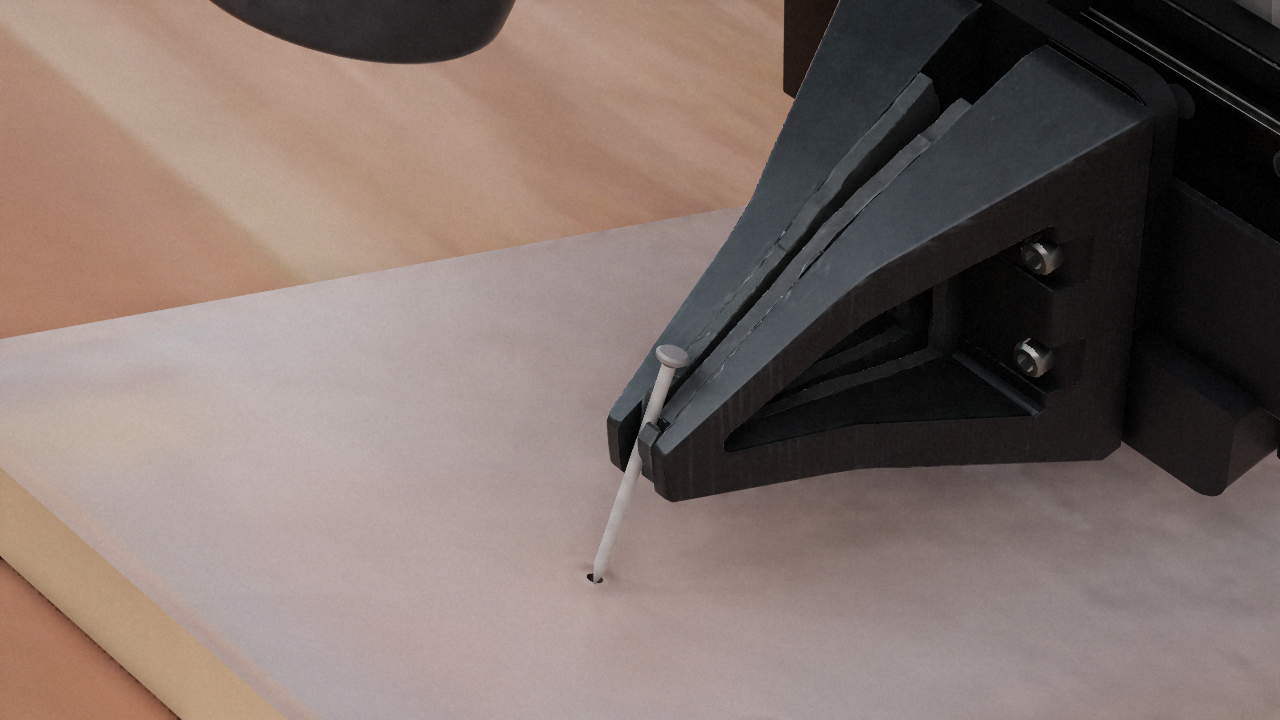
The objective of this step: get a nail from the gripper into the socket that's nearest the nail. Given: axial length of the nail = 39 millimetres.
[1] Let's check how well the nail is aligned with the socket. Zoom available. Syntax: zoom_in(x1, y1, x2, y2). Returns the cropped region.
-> zoom_in(490, 400, 710, 620)
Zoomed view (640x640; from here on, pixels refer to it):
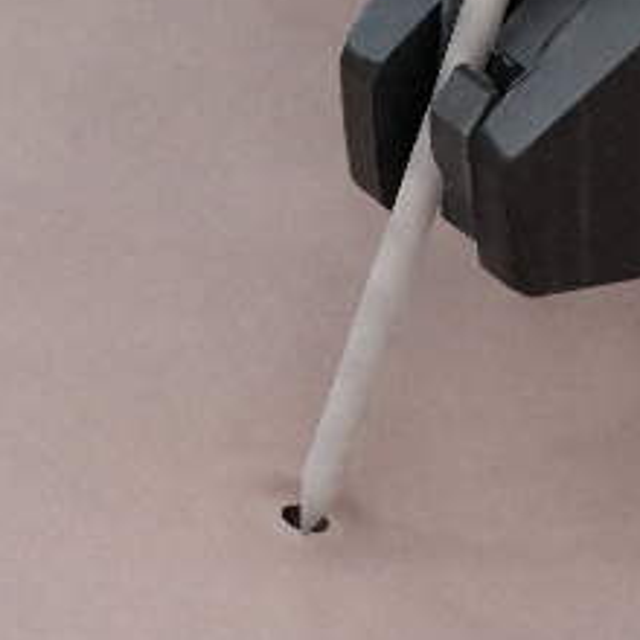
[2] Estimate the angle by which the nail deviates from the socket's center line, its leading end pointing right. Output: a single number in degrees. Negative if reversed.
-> 0
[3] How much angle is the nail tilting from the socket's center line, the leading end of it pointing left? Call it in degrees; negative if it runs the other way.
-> 0
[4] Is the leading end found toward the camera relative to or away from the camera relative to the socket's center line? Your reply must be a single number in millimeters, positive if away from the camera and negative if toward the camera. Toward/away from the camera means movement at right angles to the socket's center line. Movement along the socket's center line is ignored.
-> -2
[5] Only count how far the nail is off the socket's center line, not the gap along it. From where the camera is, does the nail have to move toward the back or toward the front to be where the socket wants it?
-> back
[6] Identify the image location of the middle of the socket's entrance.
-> (305, 519)
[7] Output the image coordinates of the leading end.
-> (304, 534)
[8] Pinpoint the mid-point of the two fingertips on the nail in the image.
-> (449, 159)
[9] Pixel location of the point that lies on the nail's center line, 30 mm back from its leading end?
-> (482, 12)
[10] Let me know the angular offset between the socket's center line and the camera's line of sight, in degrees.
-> 61°
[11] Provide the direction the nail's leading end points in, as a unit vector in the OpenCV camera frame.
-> [-0.29, 0.85, 0.45]
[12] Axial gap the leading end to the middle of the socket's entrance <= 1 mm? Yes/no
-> yes
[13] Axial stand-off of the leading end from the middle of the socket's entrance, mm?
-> 0 mm
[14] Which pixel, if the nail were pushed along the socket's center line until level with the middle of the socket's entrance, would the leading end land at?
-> (301, 542)
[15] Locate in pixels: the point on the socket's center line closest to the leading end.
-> (307, 511)
